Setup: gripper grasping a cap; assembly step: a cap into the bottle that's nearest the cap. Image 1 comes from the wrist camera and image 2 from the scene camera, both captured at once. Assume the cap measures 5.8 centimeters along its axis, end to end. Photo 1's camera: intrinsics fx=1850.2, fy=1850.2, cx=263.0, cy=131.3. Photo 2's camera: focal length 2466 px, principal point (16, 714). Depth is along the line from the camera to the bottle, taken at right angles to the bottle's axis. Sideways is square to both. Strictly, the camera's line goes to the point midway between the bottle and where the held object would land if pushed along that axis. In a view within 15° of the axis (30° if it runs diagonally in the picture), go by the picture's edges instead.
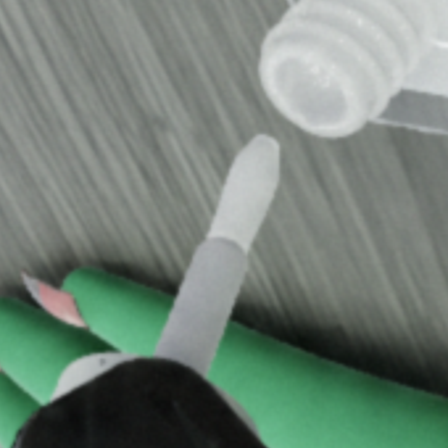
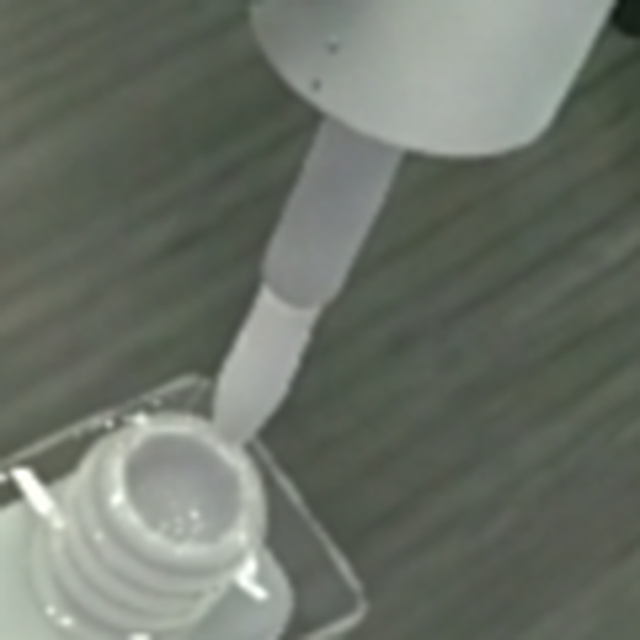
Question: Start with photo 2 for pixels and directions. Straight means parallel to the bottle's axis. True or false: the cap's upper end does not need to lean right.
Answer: false

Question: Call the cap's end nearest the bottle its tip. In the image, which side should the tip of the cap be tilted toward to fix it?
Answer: Left

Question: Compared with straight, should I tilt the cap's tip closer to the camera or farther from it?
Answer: Farther from the camera.

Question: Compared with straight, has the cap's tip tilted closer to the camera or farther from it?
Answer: Closer to the camera.
